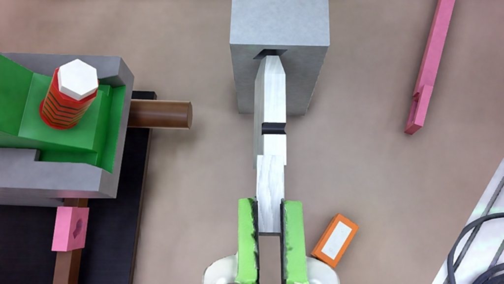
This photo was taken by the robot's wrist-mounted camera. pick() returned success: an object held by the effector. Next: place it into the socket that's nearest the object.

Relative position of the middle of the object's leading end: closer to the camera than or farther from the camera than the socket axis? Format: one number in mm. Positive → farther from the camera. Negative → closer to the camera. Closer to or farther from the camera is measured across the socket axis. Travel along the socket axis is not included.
2

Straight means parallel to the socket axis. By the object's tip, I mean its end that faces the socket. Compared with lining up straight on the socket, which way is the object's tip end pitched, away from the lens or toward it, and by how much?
Away from the lens, 3.2°

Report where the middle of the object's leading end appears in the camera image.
(270, 57)

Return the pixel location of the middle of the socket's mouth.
(269, 54)

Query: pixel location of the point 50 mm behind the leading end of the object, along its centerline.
(269, 149)

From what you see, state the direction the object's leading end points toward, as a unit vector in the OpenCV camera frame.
[0.02, -0.94, 0.34]

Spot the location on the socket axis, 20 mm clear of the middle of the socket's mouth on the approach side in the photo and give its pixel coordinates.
(269, 90)

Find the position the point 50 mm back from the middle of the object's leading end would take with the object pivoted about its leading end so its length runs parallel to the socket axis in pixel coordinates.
(267, 150)

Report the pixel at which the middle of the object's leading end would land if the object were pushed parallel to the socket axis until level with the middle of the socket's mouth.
(270, 55)
